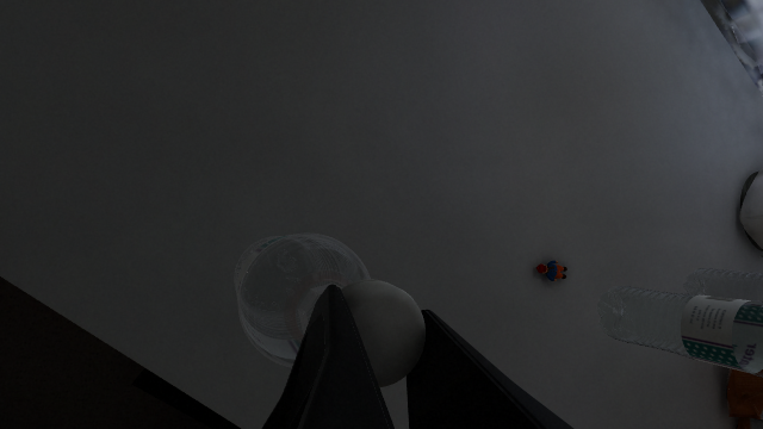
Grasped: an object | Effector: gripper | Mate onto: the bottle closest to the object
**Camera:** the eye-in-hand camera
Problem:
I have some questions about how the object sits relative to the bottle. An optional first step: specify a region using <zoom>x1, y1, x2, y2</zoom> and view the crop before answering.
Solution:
<zoom>240, 210, 440, 410</zoom>
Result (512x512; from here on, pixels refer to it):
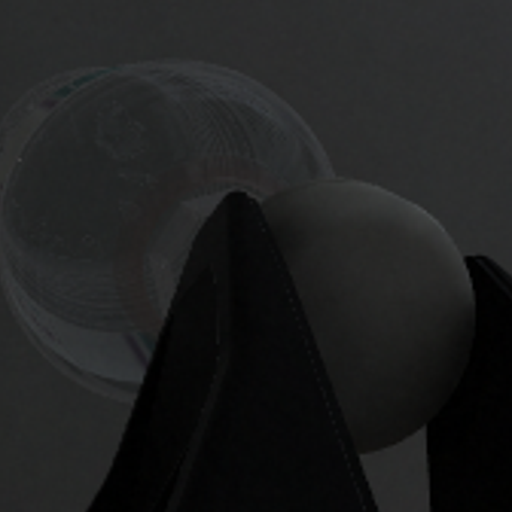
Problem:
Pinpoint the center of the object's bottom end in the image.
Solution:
(327, 300)
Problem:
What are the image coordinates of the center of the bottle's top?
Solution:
(239, 274)
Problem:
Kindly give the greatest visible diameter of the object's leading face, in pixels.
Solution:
254 px
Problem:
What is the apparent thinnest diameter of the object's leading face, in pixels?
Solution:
227 px
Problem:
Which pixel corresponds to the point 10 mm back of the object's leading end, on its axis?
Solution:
(356, 321)
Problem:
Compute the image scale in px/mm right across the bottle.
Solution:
6.7
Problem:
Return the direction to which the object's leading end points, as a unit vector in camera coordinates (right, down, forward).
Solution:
[-0.34, 0.05, 0.94]
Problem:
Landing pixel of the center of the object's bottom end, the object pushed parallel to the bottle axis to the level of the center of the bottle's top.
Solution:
(251, 253)
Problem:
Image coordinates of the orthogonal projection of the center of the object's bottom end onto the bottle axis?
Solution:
(312, 326)
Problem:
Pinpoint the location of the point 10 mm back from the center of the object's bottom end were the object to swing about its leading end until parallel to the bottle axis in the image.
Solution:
(359, 320)
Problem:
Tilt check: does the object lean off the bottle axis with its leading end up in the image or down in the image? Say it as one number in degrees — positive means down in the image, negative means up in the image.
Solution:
-0.6
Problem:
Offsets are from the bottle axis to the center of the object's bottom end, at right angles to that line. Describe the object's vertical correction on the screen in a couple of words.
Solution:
Move it down
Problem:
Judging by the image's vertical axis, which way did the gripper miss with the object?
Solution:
Up
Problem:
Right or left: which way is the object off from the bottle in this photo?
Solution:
It's off to the right.
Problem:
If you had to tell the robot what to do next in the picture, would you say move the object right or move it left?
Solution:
I'd say move it left.
